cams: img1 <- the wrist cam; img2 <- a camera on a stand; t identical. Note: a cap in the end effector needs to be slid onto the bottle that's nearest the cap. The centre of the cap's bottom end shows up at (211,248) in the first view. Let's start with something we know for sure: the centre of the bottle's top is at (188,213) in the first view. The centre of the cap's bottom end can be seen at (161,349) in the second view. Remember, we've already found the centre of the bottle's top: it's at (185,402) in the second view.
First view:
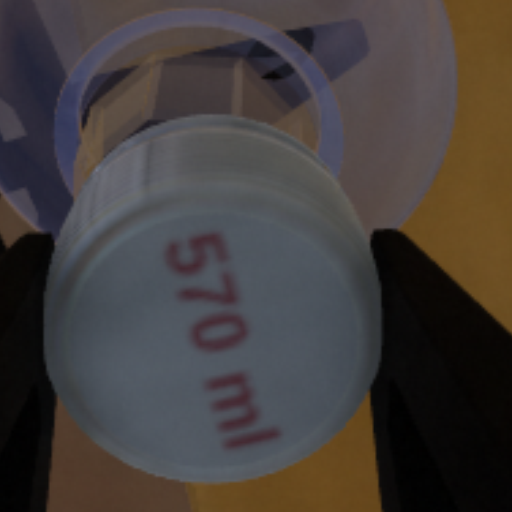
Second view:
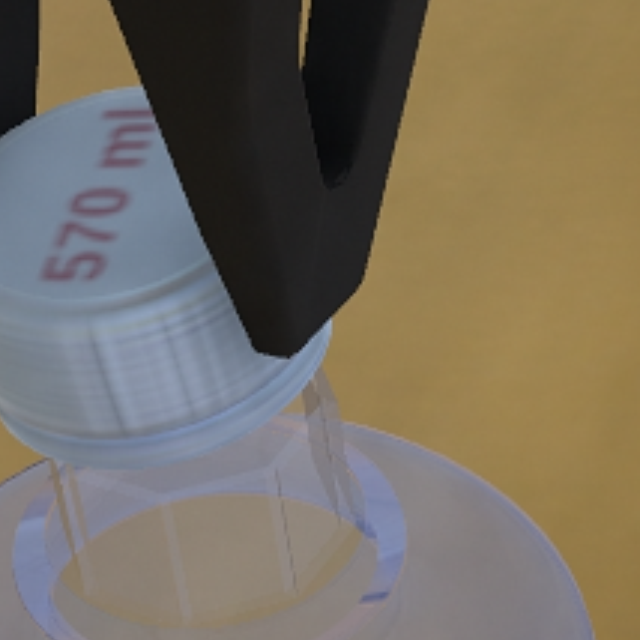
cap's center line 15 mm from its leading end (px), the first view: (213,324)
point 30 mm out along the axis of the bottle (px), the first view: (166,397)
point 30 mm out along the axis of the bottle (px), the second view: (136,132)
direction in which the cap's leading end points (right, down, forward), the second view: [0.19, 0.73, 0.66]
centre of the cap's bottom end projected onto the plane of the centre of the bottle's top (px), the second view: (168,384)
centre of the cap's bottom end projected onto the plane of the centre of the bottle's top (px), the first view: (213,227)
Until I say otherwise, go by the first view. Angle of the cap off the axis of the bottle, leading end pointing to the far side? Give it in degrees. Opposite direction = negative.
+5
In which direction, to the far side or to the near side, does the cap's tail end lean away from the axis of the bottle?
near side
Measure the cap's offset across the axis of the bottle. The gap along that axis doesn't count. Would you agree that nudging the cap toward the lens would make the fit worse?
No
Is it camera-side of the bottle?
No.
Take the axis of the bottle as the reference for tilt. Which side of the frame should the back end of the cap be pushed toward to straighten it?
Left
